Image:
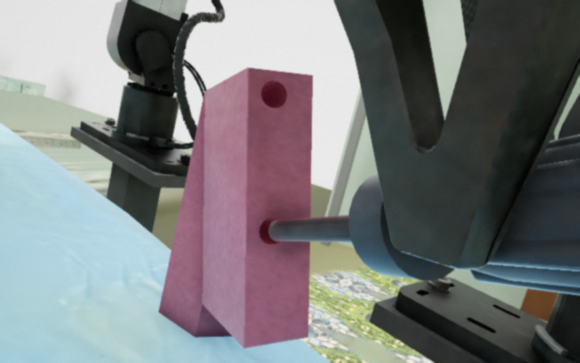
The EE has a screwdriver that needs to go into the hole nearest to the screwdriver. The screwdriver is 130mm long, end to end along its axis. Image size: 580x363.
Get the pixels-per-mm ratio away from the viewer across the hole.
2.9

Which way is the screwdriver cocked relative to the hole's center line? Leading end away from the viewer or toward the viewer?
away

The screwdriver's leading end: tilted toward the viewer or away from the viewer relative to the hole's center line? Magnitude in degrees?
2.7 degrees away

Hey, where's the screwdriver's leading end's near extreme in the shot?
(266, 227)

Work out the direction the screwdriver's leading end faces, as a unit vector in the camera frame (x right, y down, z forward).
[-0.43, 0.11, 0.89]

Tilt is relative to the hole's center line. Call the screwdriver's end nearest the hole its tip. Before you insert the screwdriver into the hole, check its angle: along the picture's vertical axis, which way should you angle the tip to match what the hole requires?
Up

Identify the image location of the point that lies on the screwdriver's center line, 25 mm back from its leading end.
(314, 229)

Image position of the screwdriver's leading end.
(275, 230)

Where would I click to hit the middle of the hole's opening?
(272, 231)

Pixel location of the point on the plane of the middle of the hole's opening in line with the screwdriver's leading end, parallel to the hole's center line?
(273, 229)

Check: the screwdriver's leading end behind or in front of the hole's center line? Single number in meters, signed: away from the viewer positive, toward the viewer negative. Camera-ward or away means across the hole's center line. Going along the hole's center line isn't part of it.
0.0001

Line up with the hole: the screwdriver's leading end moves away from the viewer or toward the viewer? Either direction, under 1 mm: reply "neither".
neither

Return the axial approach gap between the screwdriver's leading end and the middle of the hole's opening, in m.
0.0021

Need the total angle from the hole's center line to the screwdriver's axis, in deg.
8.2
